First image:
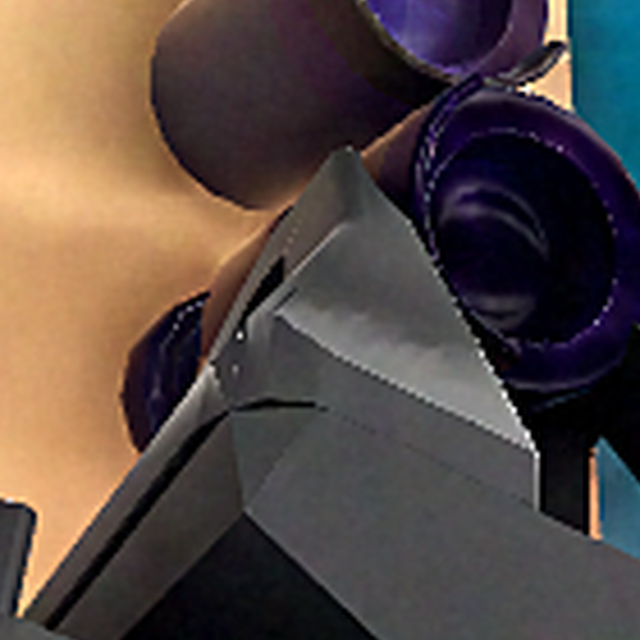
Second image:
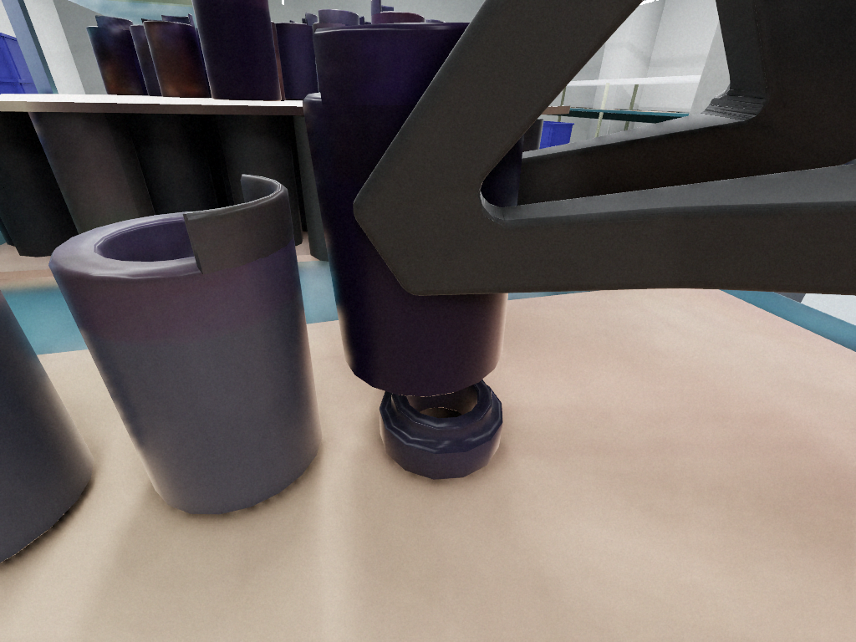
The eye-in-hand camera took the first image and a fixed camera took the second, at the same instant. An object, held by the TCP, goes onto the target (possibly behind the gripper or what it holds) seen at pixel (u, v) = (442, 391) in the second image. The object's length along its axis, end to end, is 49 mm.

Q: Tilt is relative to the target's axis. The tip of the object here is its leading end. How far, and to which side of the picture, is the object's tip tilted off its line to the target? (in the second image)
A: 2.6° to the right
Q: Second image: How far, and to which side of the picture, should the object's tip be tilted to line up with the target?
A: 2.6° to the left
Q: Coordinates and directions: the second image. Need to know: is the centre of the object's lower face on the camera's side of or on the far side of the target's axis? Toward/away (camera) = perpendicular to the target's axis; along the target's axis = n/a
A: far side
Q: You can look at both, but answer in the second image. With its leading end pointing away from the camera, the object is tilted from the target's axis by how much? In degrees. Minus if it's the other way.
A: 3.0
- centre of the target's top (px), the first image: (254, 385)
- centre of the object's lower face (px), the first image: (323, 350)
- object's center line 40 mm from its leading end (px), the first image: (506, 246)
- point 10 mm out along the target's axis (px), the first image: (293, 370)
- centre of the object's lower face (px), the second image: (423, 345)
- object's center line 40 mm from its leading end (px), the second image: (416, 116)
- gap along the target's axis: 8.7 mm
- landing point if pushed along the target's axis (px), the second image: (422, 380)
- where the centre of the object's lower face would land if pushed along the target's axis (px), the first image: (289, 364)
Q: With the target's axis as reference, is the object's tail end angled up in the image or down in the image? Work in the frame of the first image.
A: up
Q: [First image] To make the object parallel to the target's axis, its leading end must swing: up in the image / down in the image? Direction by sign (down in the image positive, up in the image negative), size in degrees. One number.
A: -3.9
